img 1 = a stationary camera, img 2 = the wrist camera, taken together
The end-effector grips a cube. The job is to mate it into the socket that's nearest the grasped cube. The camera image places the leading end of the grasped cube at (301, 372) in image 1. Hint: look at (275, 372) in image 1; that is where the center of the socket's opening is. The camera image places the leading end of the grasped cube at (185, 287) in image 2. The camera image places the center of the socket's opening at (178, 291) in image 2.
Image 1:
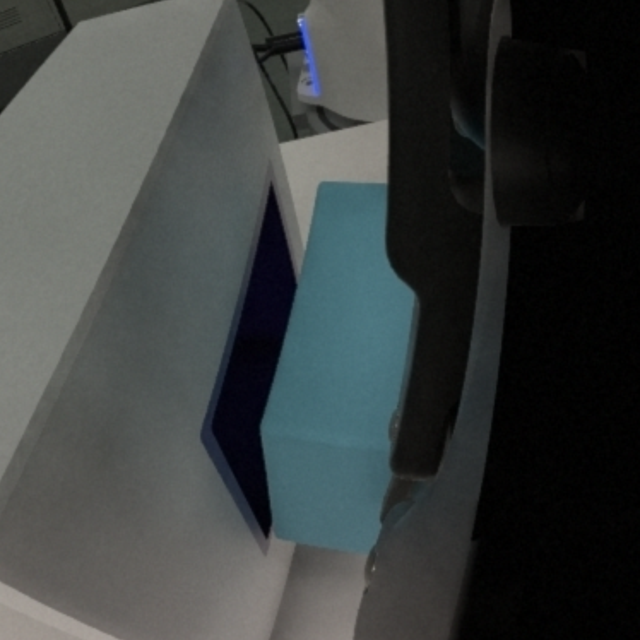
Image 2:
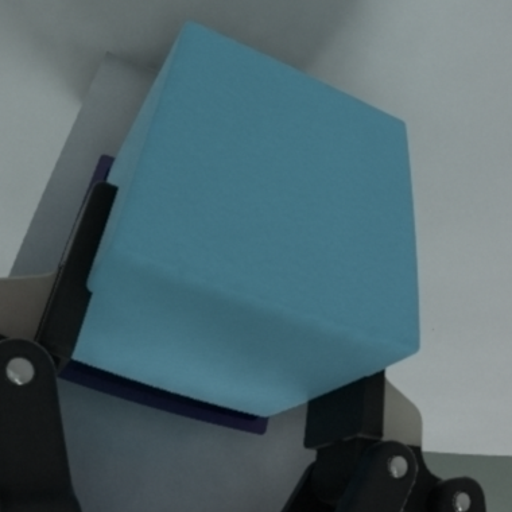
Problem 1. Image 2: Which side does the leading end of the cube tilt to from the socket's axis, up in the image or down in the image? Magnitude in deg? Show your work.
Leading end at (185, 287)
50 mm back along its center line: (274, 196)
If it were straight, that would be at (259, 213)
The difference has a component of 19.1 px up in the image
At about 4.41 px/mm, that's 19.1 / 4.41 = 4.3 mm
Its rear end leans asin(4.3 / 50) = 5° that way, so its leading end points down in the image
Answer: down, 5°
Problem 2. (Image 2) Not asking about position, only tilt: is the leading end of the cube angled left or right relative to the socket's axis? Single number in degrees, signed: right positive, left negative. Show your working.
Leading end at (185, 287)
50 mm back along its center line: (274, 196)
If it were straight, that would be at (259, 213)
The difference has a component of 16.9 px right
At about 4.51 px/mm, that's 16.9 / 4.51 = 3.7 mm
Its rear end leans asin(3.7 / 50) = 4° that way, so its leading end points left
Answer: -4
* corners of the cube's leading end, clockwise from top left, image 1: (317, 178), (324, 341), (272, 539), (257, 430)
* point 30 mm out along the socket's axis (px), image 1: (408, 373)
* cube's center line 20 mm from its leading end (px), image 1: (390, 382)
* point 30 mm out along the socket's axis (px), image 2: (214, 255)
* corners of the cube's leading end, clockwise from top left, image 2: (113, 162), (289, 233), (267, 418), (46, 350)
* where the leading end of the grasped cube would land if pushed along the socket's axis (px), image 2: (178, 293)
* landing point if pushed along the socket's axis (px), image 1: (275, 371)
